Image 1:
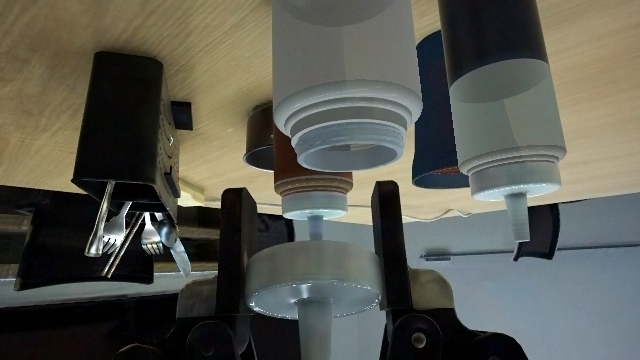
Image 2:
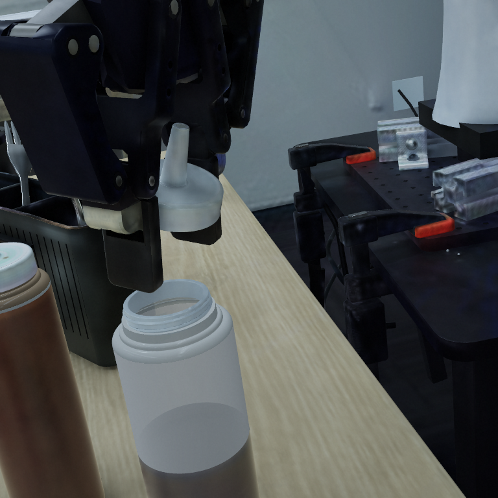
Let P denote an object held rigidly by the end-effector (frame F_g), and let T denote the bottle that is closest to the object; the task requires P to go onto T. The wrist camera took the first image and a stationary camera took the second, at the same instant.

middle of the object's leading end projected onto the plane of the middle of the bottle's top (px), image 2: [183, 283]
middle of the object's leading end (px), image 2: [169, 205]
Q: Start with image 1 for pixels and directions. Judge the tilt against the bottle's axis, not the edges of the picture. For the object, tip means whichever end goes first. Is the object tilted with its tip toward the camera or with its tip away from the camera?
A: It's tilted 20° with its tip away from the camera.
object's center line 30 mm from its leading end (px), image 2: [180, 134]
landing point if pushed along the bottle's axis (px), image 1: [309, 160]
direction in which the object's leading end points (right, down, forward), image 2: [-0.19, 0.84, 0.51]
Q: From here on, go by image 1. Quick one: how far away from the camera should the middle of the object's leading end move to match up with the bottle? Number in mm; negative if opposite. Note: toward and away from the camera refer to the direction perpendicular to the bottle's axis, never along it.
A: 0.6
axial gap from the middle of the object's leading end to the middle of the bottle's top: 33.5 mm
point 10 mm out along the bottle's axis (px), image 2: [161, 274]
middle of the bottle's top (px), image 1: [349, 159]
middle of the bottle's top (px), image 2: [165, 297]
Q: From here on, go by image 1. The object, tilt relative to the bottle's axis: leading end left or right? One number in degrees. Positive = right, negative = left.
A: 0
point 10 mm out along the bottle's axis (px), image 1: [351, 189]
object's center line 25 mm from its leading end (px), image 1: [315, 358]
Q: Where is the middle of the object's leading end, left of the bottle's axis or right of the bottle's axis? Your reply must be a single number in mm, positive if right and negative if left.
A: -13.0
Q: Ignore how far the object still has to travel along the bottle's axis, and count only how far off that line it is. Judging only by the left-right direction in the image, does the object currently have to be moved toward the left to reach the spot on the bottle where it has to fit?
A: No
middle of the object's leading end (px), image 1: [313, 267]
